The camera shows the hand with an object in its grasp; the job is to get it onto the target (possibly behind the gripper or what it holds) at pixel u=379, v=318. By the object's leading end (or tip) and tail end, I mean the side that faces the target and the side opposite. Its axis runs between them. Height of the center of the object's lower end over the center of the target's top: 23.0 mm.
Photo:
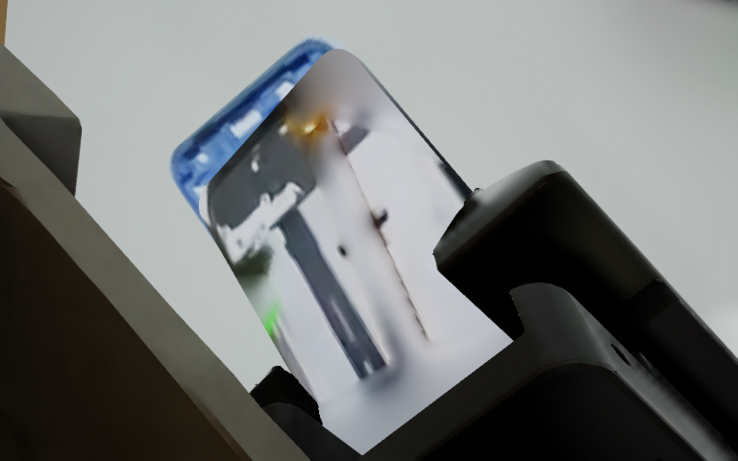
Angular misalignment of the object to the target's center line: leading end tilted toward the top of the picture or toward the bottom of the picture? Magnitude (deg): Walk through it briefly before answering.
Leading end at (401, 317)
10 mm back along its center line: (386, 320)
If it were straight, that would be at (389, 331)
The difference has a component of 9.3 px toward the top of the picture
At about 3.56 px/mm, that's 9.3 / 3.56 = 2.6 mm
Its tail end leans asin(2.6 / 10) = 15° that way, so its leading end points toward the bottom of the picture
Answer: 15 deg down

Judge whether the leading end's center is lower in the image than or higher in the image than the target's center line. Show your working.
Leading end at (401, 317), target at (379, 318)
Gap along the axis ≈ 23.0 mm
Pushed straight on, it lands at (424, 292)
Its miss has a component of 31.4 px toward the top of the picture
Scale that way ≈ 2.95 px/mm
Offset = 31.4 / 2.95 = 10.6 mm
Answer: Higher

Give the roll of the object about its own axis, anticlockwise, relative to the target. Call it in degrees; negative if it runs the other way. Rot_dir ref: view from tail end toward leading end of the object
9

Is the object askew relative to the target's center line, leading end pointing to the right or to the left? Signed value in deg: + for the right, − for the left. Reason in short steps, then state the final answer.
Leading end at (401, 317)
10 mm back along its center line: (386, 320)
If it were straight, that would be at (389, 331)
The difference has a component of 3.8 px to the left
At about 3.63 px/mm, that's 3.8 / 3.63 = 1.0 mm
Its tail end leans asin(1.0 / 10) = 6° that way, so its leading end points to the right
Answer: 6

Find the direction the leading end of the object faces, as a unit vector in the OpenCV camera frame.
[0.44, 0.06, 0.89]
